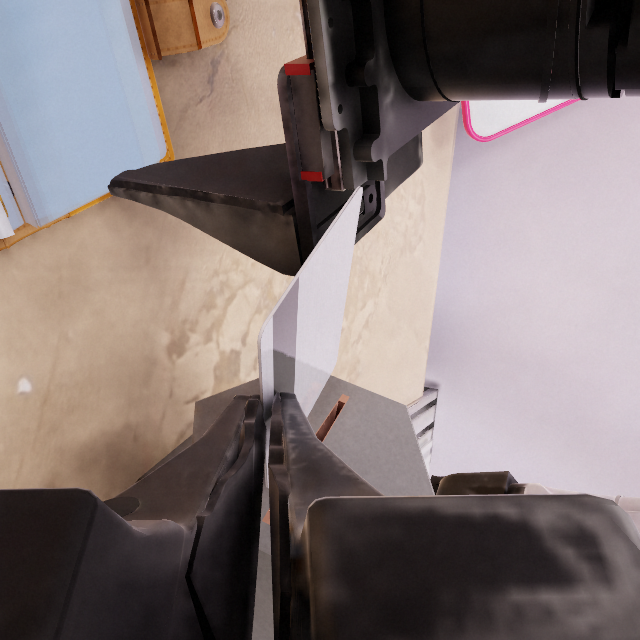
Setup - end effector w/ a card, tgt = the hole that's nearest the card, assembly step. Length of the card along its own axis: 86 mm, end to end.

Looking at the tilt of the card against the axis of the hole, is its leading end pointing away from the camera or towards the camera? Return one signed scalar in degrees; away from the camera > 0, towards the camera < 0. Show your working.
If it were straight, the card would be seen about 43° from end-on
It's seen about 27° from end-on
Its tail end leans 43 - 27 = 16° towards the camera, so its leading end points away from the camera
Answer: 16
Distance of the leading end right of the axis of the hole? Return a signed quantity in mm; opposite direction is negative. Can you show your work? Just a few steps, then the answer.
Leading end at x=303, y=422, hole at x=310, y=451
Gap along the axis ≈ 8.4 mm
Pushed straight in, it lands at x=300, y=438
Its miss has a component of 12.0 px left
Scale that way ≈ 2.84 px/mm
Offset = 12.0 / 2.84 = 4.2 mm
Answer: -4.2
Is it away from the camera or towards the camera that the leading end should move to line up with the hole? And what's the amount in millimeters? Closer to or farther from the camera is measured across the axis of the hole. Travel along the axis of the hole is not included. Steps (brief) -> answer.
Leading end at x=303, y=422, hole at x=310, y=451
Gap along the axis ≈ 8.4 mm
Pushed straight in, it lands at x=300, y=438
Its miss has a component of 10.7 px away from the camera
Scale that way ≈ 2.19 px/mm
Offset = 10.7 / 2.19 = 4.9 mm
Answer: 4.9 mm towards
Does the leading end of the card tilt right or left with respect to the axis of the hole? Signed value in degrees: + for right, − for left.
2
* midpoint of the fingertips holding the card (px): x=265, y=384
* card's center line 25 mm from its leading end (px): x=306, y=385
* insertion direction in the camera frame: [-0.14, 0.79, 0.60]
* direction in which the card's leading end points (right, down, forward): [-0.06, 0.60, 0.79]
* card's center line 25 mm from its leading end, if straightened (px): x=313, y=368
